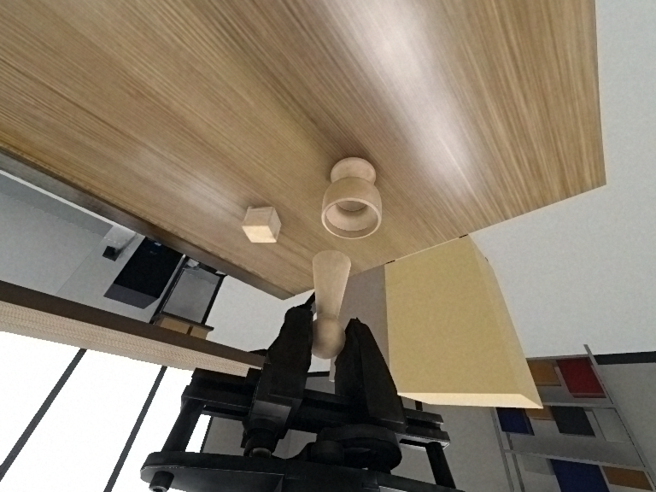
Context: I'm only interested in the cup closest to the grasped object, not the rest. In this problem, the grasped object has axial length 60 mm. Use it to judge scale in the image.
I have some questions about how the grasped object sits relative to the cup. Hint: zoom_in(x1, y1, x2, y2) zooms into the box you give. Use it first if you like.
zoom_in(130, 100, 450, 420)
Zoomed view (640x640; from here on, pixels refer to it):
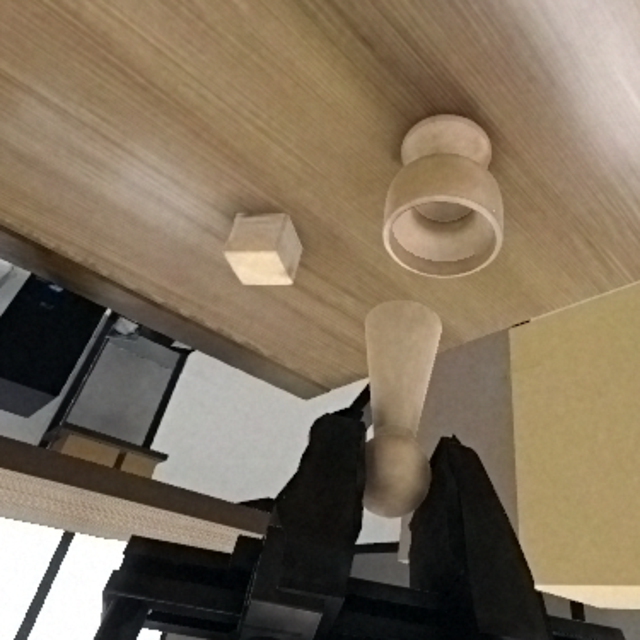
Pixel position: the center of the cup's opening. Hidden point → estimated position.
(441, 241)
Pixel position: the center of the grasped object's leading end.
(403, 325)
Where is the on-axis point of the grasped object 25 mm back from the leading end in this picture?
(397, 391)
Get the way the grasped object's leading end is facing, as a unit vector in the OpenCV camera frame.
[0.07, -0.71, 0.70]
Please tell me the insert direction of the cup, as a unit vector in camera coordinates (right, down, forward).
[0.10, -0.80, 0.59]
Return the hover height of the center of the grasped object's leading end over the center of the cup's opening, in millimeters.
47.2
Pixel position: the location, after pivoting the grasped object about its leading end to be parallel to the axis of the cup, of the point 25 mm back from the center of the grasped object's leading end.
(395, 397)
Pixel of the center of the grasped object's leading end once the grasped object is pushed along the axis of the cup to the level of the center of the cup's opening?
(414, 222)
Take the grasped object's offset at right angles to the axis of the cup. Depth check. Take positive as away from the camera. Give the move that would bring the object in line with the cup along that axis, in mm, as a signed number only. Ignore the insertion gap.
+9.5
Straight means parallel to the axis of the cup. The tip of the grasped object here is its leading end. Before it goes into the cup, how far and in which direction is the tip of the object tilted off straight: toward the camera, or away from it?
8° away from the camera
